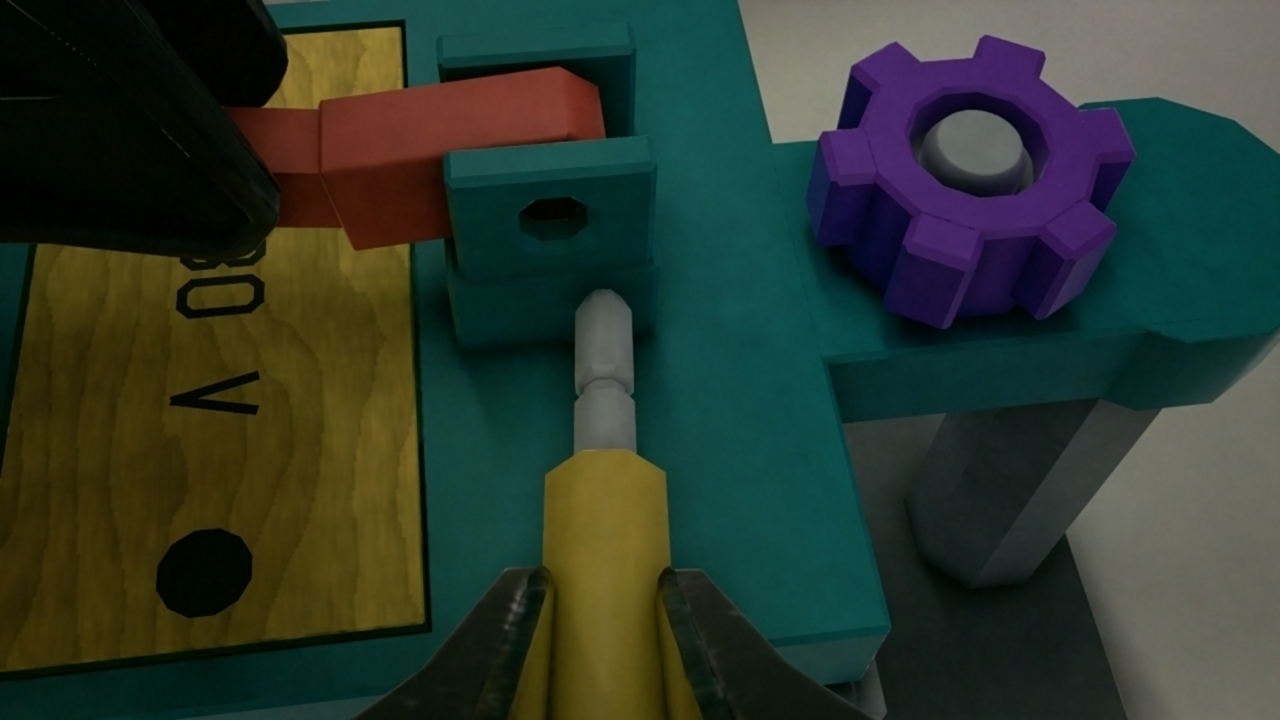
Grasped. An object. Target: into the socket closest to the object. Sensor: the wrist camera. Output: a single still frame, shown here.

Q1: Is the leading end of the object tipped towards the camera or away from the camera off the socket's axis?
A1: away

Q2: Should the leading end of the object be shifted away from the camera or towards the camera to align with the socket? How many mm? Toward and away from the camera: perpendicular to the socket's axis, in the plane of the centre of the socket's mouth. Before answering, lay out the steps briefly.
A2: Leading end at (603, 300), socket at (555, 226)
Gap along the axis ≈ 3.7 mm
Pushed straight in, it lands at (600, 280)
Its miss has a component of 58.2 px away from the camera
Scale that way ≈ 4.16 px/mm
Offset = 58.2 / 4.16 = 14.0 mm
Final answer: 14.0 mm towards

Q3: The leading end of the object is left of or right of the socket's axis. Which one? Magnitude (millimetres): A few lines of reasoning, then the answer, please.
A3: Leading end at (603, 300), socket at (555, 226)
Gap along the axis ≈ 3.7 mm
Pushed straight in, it lands at (600, 280)
Its miss has a component of 39.3 px right
Scale that way ≈ 7.02 px/mm
Offset = 39.3 / 7.02 = 5.6 mm
Final answer: 5.6 mm right

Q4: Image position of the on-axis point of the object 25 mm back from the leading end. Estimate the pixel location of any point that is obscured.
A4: (605, 430)

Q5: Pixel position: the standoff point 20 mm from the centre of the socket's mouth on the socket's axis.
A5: (567, 349)

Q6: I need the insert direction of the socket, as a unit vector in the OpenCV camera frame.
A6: [-0.11, -0.85, 0.52]

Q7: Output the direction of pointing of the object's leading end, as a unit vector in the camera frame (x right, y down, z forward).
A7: [-0.03, -0.72, 0.69]

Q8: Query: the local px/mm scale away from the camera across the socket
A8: 4.5

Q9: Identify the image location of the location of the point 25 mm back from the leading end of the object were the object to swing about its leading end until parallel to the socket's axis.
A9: (621, 452)
